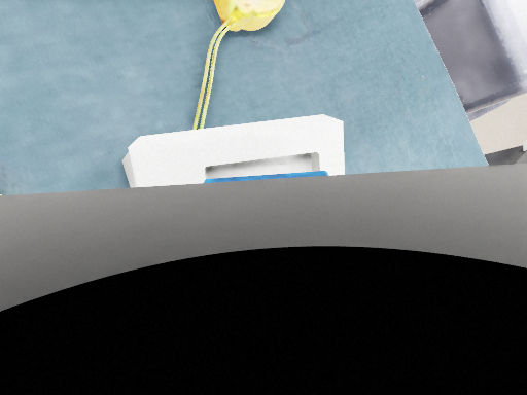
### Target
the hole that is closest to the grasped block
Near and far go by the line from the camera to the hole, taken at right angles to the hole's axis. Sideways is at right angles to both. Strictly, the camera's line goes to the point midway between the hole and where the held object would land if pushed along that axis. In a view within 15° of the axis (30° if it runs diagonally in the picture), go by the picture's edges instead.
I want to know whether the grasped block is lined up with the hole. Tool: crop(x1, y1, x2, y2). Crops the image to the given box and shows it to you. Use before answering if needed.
crop(160, 110, 390, 340)
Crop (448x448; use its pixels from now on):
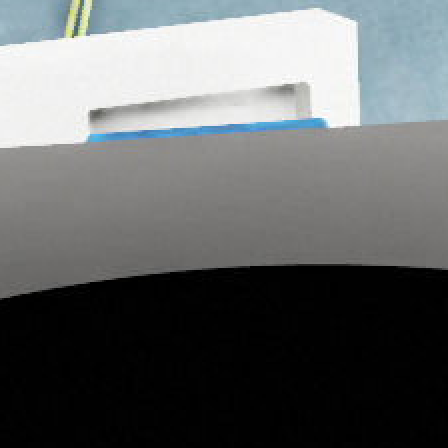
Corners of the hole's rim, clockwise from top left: x=85, y=109, x=310, y=80, x=320, y=281, x=117, y=313
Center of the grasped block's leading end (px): x=214, y=227
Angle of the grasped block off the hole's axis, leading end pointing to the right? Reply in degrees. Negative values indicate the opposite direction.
+12
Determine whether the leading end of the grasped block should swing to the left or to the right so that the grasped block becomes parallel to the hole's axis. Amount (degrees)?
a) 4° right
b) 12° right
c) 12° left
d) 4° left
c
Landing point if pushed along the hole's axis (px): x=207, y=211
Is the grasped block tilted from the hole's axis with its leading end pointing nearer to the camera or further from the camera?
Nearer
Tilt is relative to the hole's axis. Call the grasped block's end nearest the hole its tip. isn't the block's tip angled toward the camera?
yes
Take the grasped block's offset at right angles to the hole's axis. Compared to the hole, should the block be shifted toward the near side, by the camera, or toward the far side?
Toward the near side, 3 mm.
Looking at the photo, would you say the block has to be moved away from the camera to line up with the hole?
No
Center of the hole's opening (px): x=210, y=200
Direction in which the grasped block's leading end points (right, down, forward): [0.00, -0.49, 0.87]
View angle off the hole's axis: 22°
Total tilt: 14°
